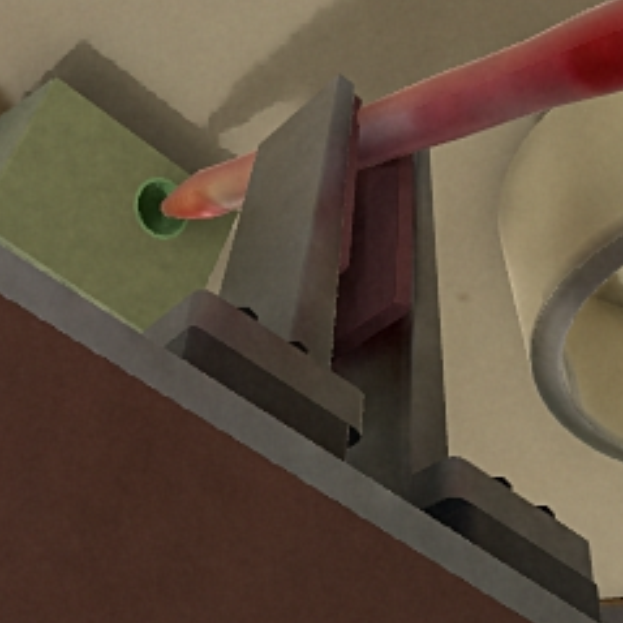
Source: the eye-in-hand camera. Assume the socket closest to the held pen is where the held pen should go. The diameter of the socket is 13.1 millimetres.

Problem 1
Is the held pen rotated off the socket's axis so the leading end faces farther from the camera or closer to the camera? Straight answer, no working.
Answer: farther
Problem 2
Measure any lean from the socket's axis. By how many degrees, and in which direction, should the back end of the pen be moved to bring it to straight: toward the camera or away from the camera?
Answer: 5°, away from the camera
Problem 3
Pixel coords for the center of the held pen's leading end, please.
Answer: (168, 207)
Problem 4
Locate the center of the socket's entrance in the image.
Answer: (161, 208)
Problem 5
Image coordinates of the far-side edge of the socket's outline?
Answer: (183, 199)
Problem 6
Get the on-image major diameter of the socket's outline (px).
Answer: 56 px
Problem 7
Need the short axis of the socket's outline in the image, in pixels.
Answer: 46 px
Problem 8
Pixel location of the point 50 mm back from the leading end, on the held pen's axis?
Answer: (282, 166)
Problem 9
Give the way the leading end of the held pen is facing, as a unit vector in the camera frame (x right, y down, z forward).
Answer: [-0.44, 0.15, 0.89]
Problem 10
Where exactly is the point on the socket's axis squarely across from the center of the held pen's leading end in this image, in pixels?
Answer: (170, 204)
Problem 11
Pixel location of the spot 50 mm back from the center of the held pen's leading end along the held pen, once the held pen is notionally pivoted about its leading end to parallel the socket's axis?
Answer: (298, 153)
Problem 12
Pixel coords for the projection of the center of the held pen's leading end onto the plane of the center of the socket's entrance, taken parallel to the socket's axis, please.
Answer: (159, 211)
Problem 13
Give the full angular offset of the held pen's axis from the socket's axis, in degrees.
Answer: 6 degrees
